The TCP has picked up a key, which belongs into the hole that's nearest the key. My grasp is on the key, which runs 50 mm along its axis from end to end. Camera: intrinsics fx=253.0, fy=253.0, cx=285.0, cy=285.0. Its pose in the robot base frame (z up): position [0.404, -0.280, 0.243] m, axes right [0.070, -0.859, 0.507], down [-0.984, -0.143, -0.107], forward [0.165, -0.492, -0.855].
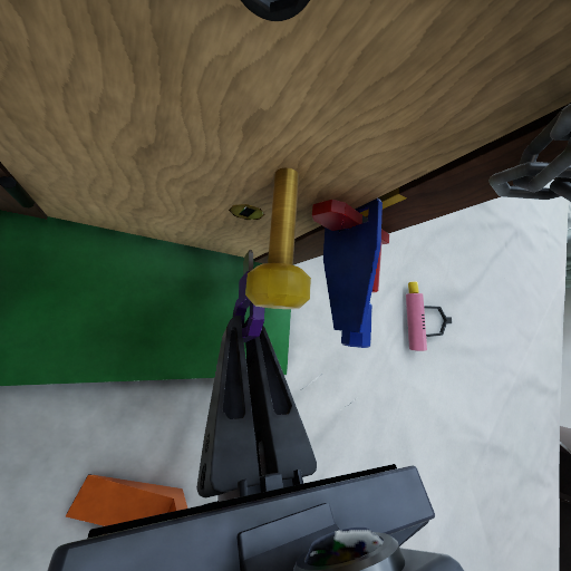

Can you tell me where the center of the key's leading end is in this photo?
(248, 252)
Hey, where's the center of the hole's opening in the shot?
(246, 212)
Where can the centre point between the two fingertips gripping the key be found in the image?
(242, 321)
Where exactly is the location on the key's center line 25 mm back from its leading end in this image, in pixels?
(247, 293)
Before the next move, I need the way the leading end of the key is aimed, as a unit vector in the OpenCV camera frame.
[-0.03, -0.93, 0.36]
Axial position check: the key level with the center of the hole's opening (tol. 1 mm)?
No
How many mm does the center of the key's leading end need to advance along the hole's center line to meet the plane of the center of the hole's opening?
21.2 mm
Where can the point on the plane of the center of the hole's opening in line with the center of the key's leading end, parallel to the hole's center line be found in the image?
(252, 217)
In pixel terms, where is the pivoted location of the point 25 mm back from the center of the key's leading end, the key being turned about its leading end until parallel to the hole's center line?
(244, 295)
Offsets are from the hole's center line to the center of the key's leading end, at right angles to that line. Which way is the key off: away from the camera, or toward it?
away
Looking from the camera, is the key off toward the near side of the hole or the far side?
Far side
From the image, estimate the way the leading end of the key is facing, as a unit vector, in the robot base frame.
[0.98, -0.02, -0.22]
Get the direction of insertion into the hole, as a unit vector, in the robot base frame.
[1.00, 0.00, 0.02]
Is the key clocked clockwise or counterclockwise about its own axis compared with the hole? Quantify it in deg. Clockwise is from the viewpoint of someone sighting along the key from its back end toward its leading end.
Hard to tell from this view: somewhere between 0 degrees and 34 degrees counterclockwise. I'd look again from closer, or from another side.
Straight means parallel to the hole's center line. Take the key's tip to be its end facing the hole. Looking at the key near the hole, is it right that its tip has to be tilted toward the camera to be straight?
Yes
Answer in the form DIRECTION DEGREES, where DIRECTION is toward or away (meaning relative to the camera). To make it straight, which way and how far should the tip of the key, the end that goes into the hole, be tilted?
toward 13
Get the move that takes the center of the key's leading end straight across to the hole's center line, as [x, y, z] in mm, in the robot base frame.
[-0.1, 5.3, 4.8]
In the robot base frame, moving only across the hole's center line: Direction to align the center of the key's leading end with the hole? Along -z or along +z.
+z
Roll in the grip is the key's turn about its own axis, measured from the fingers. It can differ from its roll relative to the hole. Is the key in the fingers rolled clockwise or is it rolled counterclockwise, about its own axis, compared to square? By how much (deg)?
Hard to tell from this view: somewhere between 24 degrees clockwise and 9 degrees counterclockwise. I'd look again from closer, or from another side.
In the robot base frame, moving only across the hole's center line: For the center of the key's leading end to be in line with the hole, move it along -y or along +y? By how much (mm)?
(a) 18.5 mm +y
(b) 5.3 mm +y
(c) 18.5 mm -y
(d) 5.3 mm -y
b
